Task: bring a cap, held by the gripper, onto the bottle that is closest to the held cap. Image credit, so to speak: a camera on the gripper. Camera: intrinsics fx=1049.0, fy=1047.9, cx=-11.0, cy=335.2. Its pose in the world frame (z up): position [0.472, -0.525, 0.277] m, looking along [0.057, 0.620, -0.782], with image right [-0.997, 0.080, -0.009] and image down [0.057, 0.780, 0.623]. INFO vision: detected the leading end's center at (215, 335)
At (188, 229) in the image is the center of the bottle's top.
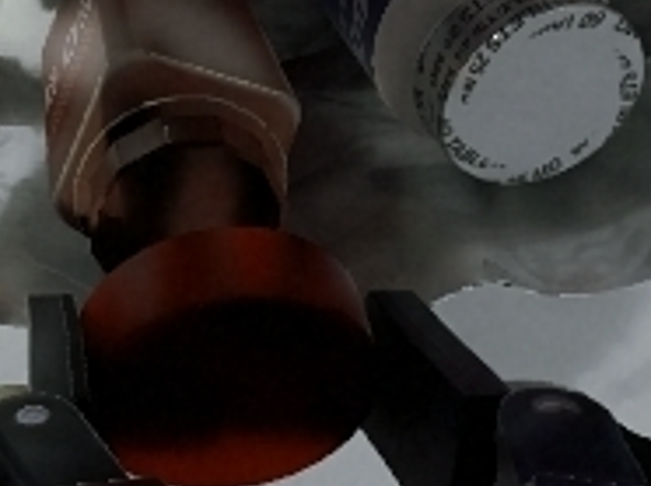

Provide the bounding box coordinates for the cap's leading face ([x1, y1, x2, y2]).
[74, 224, 360, 428]

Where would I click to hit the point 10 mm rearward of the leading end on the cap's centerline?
(225, 382)

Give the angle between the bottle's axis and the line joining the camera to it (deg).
34

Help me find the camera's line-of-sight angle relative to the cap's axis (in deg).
45

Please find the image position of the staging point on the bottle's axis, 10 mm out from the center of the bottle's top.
(196, 258)

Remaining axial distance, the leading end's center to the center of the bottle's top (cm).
4.17 cm

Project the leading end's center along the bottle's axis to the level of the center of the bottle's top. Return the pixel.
(179, 196)

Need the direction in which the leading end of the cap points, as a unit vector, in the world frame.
[-0.01, -0.10, -1.00]

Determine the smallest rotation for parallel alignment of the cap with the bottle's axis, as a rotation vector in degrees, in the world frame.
[5, 0, 0]

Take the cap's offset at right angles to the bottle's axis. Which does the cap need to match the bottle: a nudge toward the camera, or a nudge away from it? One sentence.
It needs a nudge away from the camera.

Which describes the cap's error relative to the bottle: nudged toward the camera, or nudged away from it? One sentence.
It's nudged toward the camera.

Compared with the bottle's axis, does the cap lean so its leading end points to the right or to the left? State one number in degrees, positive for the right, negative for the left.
2

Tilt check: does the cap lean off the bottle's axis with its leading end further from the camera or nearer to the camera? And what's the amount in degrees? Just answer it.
5° nearer

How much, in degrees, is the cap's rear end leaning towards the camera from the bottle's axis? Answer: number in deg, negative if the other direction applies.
-5

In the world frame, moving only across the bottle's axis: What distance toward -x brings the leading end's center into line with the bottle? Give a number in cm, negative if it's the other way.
0.19
